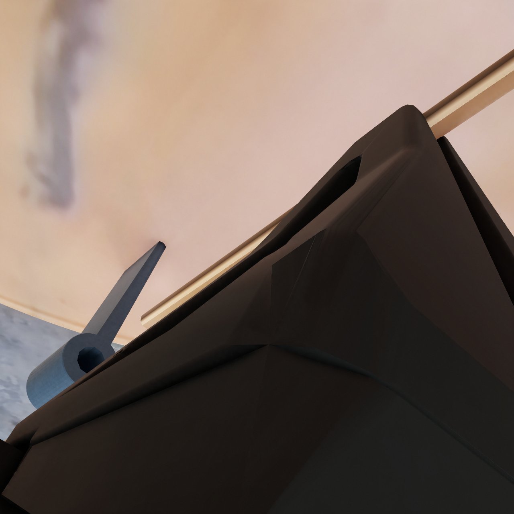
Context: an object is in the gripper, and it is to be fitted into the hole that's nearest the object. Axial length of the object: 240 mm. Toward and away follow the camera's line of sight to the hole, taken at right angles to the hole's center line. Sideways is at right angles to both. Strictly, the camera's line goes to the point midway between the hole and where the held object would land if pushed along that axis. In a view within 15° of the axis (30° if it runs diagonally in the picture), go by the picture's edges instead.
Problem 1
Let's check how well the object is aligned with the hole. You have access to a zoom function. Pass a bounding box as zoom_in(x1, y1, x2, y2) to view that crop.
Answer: zoom_in(20, 200, 210, 390)
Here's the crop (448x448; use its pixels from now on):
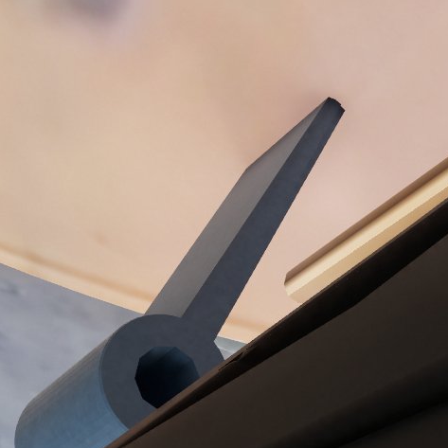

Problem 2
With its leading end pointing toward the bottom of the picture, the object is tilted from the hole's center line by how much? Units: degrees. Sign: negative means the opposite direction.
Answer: -1

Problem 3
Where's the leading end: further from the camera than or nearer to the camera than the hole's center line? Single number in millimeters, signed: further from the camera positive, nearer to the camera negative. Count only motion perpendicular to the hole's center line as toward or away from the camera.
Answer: 8.9

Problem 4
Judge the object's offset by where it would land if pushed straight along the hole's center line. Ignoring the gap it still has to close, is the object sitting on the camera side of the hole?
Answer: No

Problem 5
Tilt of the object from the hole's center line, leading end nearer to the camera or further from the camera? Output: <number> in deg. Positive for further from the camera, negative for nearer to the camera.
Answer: 11

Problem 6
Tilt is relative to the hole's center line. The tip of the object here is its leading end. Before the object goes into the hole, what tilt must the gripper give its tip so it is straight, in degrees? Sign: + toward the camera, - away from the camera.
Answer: +11°

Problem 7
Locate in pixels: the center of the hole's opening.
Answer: [167, 378]

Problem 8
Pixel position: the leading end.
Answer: [300, 286]

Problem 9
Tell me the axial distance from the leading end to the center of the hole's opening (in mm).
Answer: 26.7 mm

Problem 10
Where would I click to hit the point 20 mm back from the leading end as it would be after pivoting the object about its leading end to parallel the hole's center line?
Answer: [377, 230]

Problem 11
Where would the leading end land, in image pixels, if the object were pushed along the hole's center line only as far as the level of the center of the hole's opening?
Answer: [210, 350]
